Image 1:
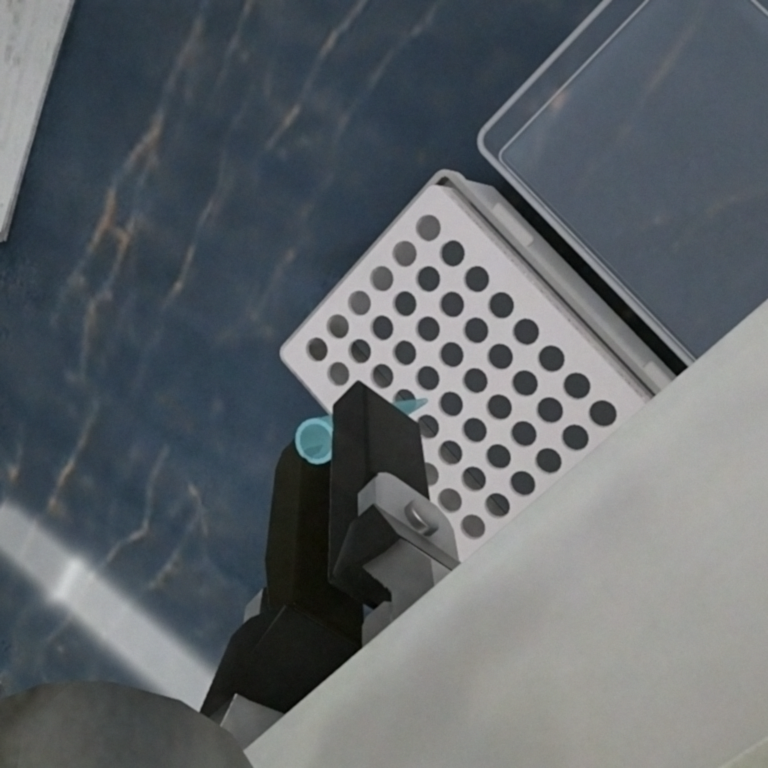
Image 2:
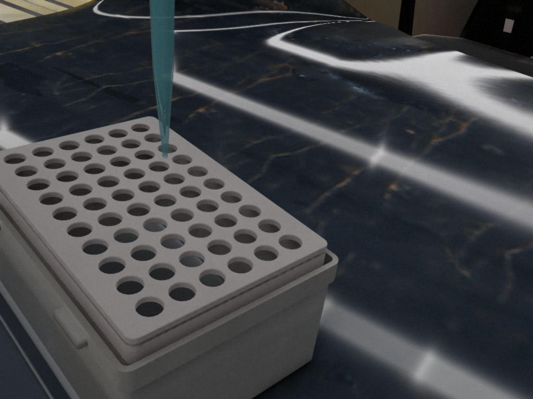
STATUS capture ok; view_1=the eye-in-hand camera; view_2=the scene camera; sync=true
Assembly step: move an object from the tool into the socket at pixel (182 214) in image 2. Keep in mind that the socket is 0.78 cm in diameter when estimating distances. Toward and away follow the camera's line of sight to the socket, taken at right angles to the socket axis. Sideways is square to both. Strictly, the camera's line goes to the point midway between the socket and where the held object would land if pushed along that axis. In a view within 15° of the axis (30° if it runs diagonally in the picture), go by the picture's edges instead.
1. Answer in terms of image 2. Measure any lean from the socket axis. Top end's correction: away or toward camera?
away

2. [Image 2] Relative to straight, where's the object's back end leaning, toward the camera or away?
It's leaning toward the camera.

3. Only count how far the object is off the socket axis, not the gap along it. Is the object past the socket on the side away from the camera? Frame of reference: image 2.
Yes

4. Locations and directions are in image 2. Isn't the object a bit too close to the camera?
No

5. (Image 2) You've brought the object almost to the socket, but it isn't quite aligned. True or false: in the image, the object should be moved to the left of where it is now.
False
